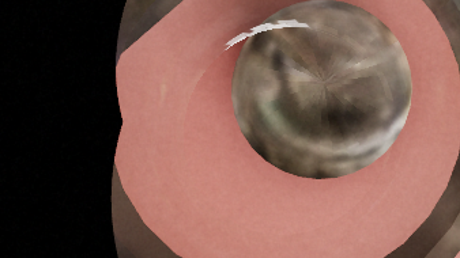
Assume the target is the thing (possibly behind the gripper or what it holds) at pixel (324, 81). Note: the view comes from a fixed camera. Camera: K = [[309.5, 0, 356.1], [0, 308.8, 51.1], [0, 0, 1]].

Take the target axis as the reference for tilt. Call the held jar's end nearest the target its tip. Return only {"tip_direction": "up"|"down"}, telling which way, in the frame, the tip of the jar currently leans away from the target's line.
{"tip_direction": "down"}
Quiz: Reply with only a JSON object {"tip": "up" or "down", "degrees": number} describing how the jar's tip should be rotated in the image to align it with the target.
{"tip": "up", "degrees": 6.8}
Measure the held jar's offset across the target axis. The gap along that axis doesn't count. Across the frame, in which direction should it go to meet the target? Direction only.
right
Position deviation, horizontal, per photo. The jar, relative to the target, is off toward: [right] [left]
Left
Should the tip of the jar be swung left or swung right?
It should be swung right.
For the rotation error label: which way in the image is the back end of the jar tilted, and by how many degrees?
Right, 8.1°
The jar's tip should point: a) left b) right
b
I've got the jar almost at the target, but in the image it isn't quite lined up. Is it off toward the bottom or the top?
bottom
